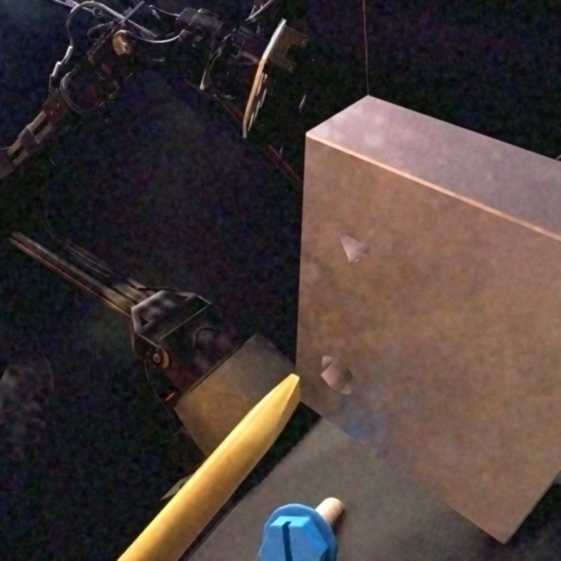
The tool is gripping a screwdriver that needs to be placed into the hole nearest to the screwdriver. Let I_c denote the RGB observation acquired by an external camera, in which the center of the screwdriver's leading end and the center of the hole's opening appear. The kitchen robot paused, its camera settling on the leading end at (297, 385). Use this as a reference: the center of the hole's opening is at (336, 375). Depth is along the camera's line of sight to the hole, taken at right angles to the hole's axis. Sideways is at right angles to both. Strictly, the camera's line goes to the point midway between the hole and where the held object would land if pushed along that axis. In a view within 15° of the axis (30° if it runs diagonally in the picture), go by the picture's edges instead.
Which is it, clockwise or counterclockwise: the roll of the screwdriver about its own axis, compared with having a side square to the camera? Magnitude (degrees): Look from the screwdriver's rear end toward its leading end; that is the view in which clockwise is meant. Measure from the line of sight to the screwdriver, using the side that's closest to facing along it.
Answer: 22° counterclockwise
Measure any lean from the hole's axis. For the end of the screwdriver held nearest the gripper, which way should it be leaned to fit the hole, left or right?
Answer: left
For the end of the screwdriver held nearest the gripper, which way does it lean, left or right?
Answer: right
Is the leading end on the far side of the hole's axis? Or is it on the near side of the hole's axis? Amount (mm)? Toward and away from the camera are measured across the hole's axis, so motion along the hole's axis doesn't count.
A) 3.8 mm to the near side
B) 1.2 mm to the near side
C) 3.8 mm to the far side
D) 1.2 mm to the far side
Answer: C
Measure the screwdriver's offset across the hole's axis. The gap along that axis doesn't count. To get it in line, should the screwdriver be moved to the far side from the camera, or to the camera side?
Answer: To the camera side, 3.8 mm.
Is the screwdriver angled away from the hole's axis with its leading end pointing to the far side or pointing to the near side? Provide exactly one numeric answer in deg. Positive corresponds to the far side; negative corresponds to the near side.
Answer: -4
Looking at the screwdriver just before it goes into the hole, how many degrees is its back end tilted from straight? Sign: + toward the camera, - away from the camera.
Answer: -4°
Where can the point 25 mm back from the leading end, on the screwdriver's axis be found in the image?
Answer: (244, 446)
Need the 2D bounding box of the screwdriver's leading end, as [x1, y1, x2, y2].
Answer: [291, 371, 302, 398]
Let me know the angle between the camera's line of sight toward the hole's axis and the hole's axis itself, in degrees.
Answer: 59
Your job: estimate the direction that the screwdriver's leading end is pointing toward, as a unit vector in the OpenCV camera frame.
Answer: [0.61, -0.60, 0.51]
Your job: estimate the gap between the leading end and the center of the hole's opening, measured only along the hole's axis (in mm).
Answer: 10.5
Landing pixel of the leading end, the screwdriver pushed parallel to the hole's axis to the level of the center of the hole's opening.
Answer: (317, 365)
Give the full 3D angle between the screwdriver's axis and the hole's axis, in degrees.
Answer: 5
